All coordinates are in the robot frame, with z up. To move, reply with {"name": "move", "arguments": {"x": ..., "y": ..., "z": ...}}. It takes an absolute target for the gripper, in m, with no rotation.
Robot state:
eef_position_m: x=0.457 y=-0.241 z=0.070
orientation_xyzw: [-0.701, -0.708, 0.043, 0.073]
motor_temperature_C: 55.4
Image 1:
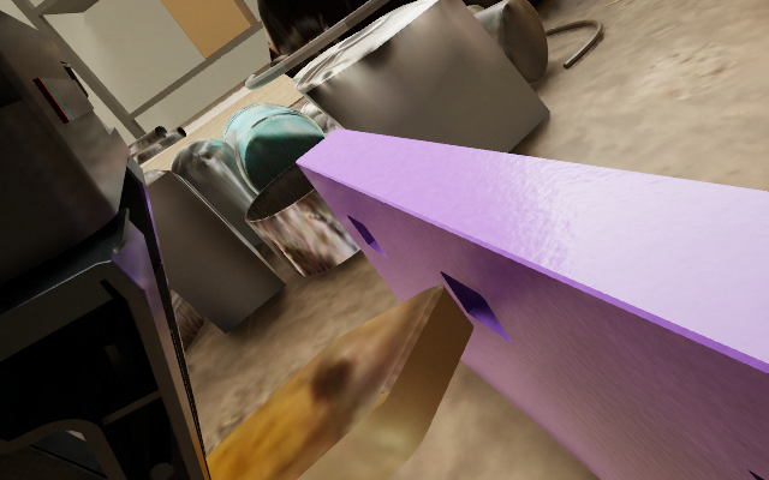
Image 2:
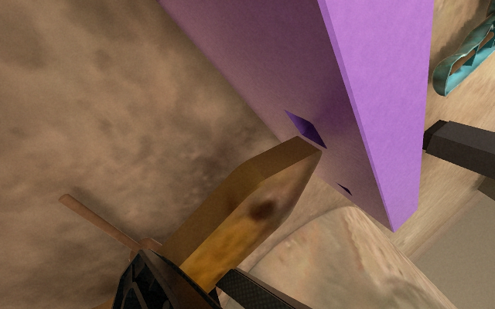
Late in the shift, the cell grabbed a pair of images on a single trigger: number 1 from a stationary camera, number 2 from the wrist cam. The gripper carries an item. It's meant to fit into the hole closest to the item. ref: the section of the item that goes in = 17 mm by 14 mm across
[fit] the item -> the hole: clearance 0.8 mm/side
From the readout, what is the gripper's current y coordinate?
-0.241 m
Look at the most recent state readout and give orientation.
[-0.701, -0.708, 0.043, 0.073]
